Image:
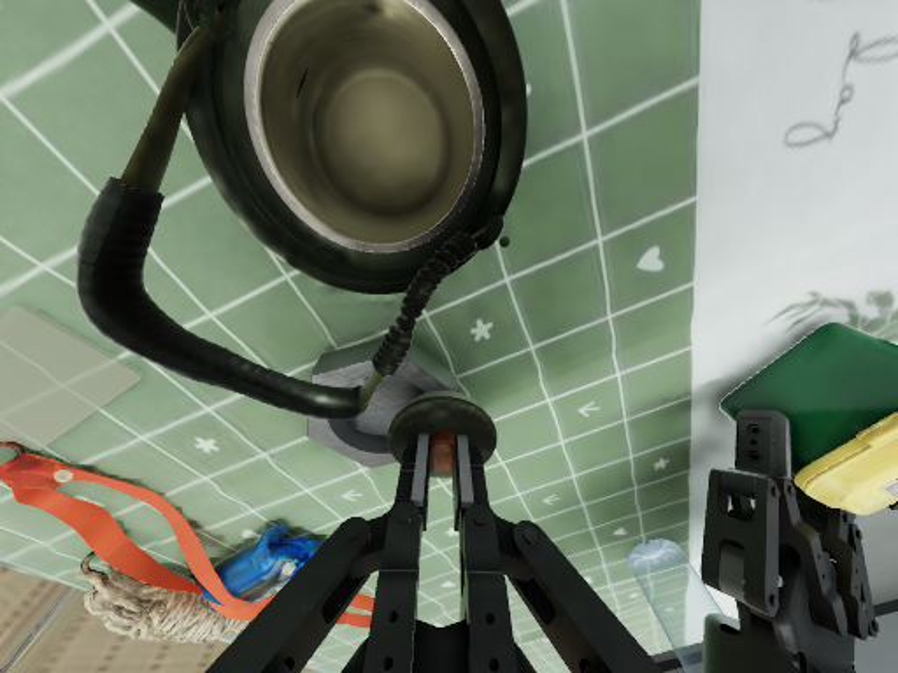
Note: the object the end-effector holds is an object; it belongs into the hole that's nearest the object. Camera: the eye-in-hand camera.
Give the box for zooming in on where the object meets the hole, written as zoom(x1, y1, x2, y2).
zoom(220, 260, 540, 580)
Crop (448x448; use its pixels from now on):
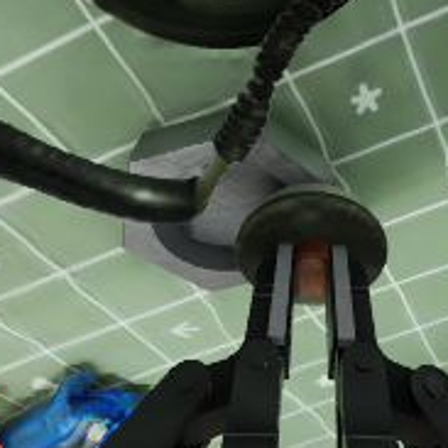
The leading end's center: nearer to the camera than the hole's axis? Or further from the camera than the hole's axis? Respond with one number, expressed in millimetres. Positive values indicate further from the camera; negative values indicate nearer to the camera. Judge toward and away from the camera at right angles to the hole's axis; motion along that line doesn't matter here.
1.1
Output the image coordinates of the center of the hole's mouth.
(227, 221)
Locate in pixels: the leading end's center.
(311, 229)
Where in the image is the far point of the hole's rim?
(230, 271)
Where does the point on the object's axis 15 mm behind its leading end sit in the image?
(311, 258)
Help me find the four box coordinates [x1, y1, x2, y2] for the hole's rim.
[150, 163, 301, 270]
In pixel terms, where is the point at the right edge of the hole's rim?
(301, 220)
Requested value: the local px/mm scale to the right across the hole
2.5
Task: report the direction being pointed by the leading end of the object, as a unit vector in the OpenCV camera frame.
[-0.01, -0.48, 0.88]
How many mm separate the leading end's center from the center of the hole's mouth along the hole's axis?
4.0 mm
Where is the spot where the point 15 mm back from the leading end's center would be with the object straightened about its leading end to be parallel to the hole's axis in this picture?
(314, 258)
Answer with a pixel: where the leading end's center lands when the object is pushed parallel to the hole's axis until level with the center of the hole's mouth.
(311, 222)
